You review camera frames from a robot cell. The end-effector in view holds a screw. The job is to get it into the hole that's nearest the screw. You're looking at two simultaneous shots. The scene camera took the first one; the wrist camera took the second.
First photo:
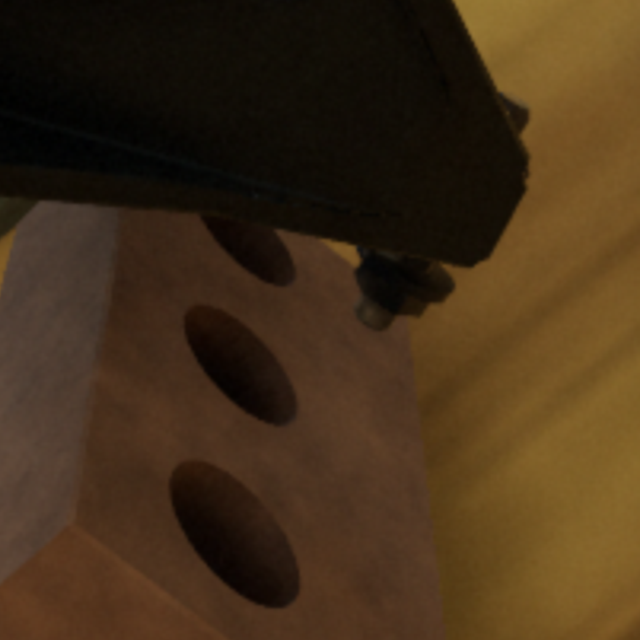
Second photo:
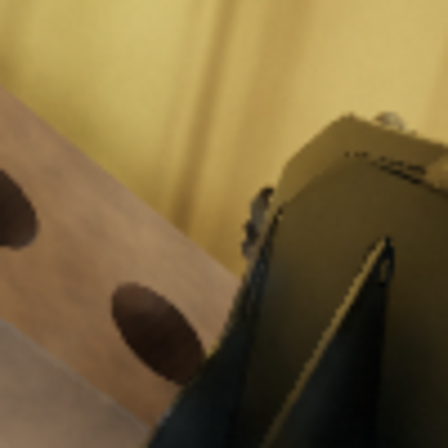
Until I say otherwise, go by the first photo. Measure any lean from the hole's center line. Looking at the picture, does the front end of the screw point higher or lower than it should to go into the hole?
lower

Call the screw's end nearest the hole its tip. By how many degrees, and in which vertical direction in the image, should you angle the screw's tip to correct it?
14° up

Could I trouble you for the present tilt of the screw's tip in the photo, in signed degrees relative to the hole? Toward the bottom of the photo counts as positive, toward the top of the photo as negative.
+14°

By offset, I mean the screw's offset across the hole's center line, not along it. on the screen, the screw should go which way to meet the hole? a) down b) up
b

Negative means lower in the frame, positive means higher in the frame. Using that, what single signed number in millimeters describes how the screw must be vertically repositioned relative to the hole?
+5.1 mm

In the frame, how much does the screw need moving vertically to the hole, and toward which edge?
5.1 mm, toward the top edge
